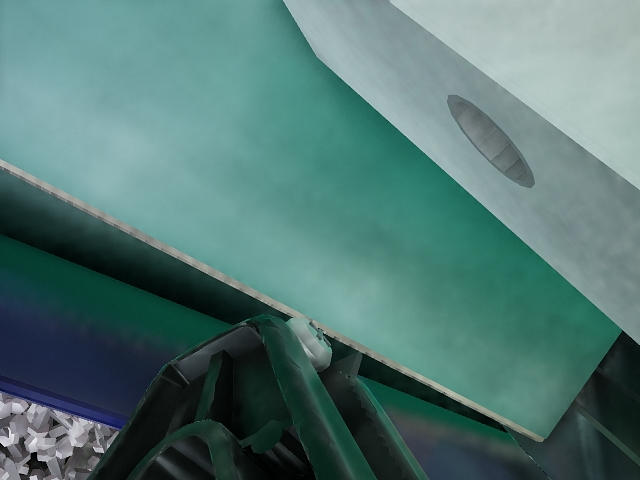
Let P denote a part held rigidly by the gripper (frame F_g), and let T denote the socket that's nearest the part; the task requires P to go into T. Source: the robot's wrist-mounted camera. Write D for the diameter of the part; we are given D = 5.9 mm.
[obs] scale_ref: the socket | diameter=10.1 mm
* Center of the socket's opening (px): (489,141)
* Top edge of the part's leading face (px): (301,309)
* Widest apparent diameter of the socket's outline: 106 px
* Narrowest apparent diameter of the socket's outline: 27 px
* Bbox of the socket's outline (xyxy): [453, 101, 527, 181]
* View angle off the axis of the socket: 76°
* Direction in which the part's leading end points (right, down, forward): [0.77, -0.64, -0.10]
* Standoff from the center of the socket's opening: 24.7 mm
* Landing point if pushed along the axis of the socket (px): (509,163)
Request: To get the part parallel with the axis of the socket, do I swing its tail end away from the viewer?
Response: No
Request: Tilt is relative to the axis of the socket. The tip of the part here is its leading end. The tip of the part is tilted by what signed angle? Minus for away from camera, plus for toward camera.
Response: +5°
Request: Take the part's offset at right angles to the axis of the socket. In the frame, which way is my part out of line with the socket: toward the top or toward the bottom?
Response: bottom
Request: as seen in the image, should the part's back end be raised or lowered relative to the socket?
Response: it should be lowered.
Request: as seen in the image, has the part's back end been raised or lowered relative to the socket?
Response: it's been raised.
